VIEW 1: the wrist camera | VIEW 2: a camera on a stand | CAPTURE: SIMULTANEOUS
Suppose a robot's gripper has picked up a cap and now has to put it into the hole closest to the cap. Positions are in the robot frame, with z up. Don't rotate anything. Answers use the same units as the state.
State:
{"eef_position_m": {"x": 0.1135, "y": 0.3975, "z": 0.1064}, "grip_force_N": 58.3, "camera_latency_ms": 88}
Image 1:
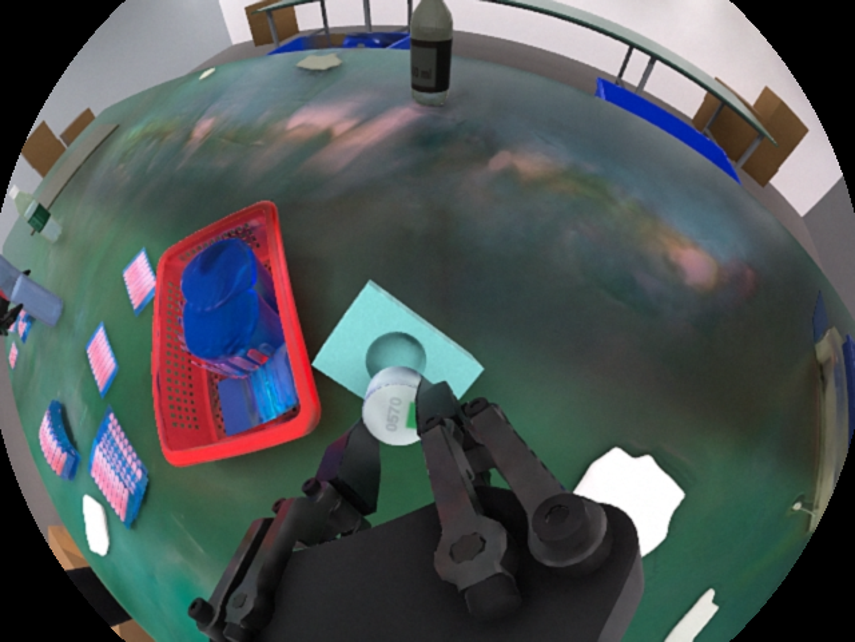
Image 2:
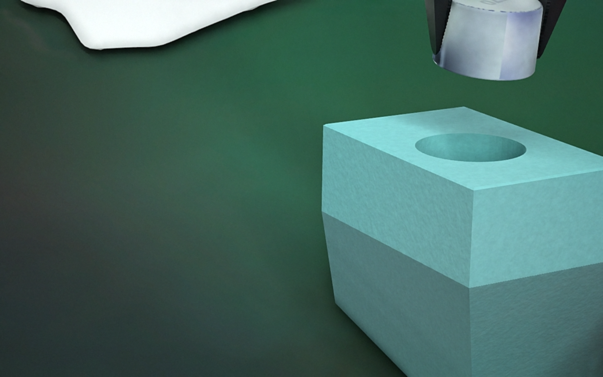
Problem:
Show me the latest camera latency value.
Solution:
88 ms
